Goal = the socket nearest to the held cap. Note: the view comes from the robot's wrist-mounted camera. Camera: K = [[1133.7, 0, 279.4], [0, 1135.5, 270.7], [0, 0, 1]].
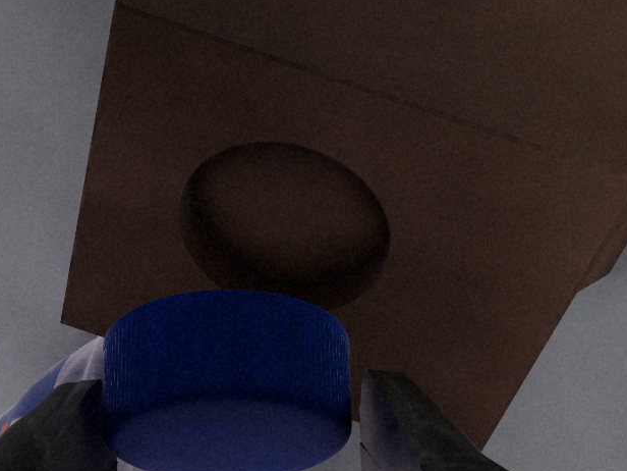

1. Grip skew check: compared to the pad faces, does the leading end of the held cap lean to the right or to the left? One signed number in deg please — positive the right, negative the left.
0
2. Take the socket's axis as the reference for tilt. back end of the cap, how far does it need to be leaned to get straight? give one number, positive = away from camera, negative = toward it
-17°
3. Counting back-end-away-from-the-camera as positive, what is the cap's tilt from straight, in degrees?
17 degrees
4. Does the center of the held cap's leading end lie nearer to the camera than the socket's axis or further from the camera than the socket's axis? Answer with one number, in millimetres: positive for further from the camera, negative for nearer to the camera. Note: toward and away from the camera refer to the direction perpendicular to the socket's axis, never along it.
-8
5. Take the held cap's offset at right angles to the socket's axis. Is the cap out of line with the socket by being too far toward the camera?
Yes
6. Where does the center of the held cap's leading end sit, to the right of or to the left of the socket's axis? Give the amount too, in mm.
Left, 2 mm
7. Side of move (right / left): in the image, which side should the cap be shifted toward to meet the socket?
Right
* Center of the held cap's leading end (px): (226, 346)
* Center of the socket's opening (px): (282, 232)
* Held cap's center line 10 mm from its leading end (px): (227, 421)
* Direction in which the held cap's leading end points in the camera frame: [-0.03, -0.87, 0.49]
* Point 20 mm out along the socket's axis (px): (253, 320)
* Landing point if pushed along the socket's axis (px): (282, 187)
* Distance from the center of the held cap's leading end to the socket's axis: 8 mm
